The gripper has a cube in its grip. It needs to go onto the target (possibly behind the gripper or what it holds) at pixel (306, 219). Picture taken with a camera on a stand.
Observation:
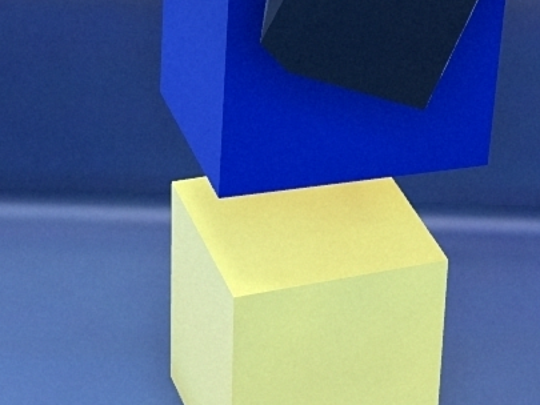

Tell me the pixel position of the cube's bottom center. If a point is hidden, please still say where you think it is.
(321, 127)

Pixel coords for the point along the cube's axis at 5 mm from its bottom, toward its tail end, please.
(323, 93)

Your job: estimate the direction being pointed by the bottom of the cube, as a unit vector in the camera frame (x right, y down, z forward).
[-0.07, 0.89, 0.44]

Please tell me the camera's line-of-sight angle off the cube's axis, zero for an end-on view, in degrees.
60.0

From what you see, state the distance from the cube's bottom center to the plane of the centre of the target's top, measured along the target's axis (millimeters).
10.4

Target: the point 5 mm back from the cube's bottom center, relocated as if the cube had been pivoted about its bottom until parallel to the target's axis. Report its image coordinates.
(322, 94)

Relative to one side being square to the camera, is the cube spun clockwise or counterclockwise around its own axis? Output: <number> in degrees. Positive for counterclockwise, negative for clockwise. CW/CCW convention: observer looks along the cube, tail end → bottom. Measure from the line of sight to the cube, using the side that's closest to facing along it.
20.6

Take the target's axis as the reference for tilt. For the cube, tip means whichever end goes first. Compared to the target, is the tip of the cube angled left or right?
Left.

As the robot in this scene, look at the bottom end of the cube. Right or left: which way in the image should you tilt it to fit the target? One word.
right

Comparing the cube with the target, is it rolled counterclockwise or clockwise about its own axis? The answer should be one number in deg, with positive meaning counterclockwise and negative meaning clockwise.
-0.8

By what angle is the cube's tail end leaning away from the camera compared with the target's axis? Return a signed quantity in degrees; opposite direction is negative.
0.4

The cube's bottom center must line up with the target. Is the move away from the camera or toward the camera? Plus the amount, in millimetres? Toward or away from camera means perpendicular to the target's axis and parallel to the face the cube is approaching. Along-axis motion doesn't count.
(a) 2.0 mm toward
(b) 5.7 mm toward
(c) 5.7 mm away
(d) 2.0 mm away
b

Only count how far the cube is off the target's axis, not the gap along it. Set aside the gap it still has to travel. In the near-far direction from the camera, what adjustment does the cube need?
Move it nearer the camera.
